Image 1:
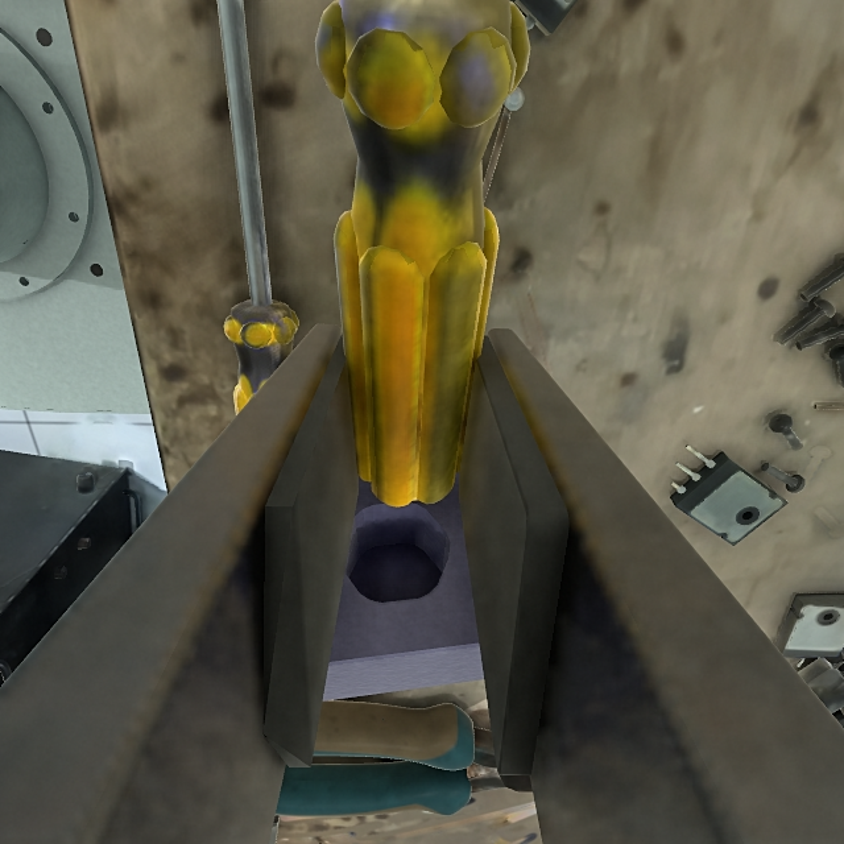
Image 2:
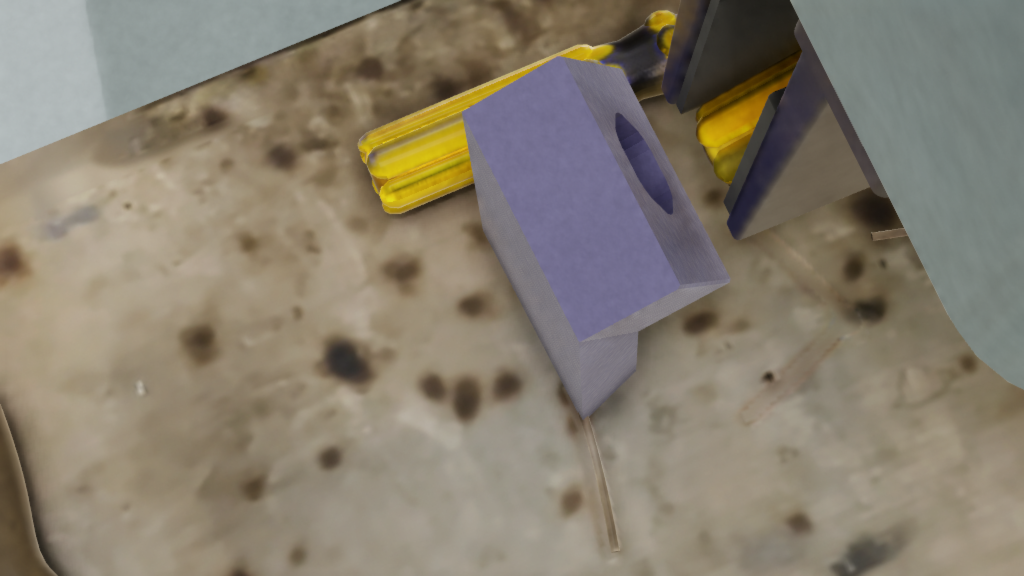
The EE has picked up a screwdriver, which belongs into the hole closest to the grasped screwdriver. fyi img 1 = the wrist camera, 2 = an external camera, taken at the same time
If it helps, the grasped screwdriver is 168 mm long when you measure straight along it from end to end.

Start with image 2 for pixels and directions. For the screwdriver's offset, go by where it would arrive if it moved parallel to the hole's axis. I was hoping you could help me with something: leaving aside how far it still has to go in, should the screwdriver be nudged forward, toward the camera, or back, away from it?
forward

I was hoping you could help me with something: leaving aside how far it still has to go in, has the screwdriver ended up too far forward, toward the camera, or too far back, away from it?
back

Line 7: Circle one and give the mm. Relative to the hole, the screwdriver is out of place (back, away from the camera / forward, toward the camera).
Back, away from the camera, 9.5 mm

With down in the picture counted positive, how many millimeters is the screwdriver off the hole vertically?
5.0 mm
